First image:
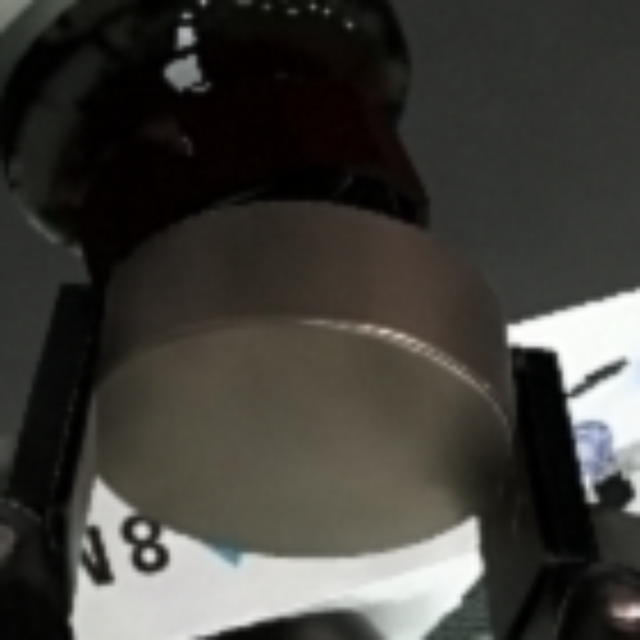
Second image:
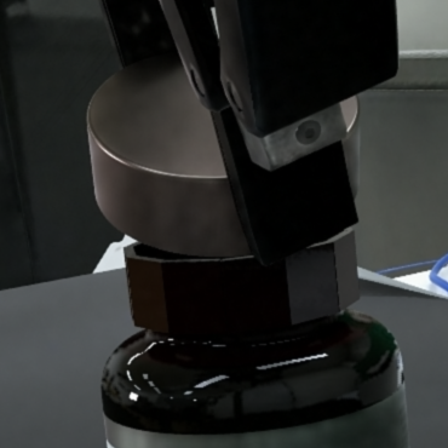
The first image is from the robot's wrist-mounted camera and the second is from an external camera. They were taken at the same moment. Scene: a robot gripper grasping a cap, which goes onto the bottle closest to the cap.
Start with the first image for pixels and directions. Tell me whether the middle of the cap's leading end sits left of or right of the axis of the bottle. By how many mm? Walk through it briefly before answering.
Leading end at (303, 344), bottle at (270, 275)
Gap along the axis ≈ 11.9 mm
Pushed straight on, it lands at (274, 271)
Its miss has a component of 5.3 px right
Scale that way ≈ 7.27 px/mm
Offset = 5.3 / 7.27 = 0.7 mm
So: Right, 0.7 mm

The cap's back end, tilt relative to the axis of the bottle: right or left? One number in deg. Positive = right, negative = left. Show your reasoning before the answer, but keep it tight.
Leading end at (303, 344)
10 mm back along its center line: (299, 406)
If it were straight, that would be at (329, 409)
The difference has a component of 26.5 px left
At about 7.78 px/mm, that's 26.5 / 7.78 = 3.4 mm
Its back end leans asin(3.4 / 10) = 20° that way, so its leading end points right
So: -20

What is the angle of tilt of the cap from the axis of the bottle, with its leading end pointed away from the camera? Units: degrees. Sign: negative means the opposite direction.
15

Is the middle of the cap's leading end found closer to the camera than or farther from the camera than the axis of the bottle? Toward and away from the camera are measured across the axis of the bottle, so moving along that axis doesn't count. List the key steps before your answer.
The first image: leading end at (303, 344), bottle at (270, 275)
The second image: leading end at (227, 182), bottle at (237, 238)
Let g be the gap along the axis, d the offset away from the first image's camera, and s the offset to the right in the first image
s ≈ 0.7 mm
In the first image it looks 10.1 mm out along the axis: 0.88 g + 0.48 d = 10.1
In the second image it looks -1.0 mm across the axis (right is positive): 0.74 d - 0.67 s = -1.0
Solving: g = 11.9 mm, d = -0.7 mm
So: Closer

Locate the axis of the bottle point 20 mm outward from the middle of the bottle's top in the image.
(319, 401)

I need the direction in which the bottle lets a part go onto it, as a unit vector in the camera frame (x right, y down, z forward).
[-0.37, -0.82, 0.44]

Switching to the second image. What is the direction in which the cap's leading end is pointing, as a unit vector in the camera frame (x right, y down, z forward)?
[0.02, 0.80, 0.60]

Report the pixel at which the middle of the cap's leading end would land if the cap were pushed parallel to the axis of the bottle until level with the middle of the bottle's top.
(233, 238)
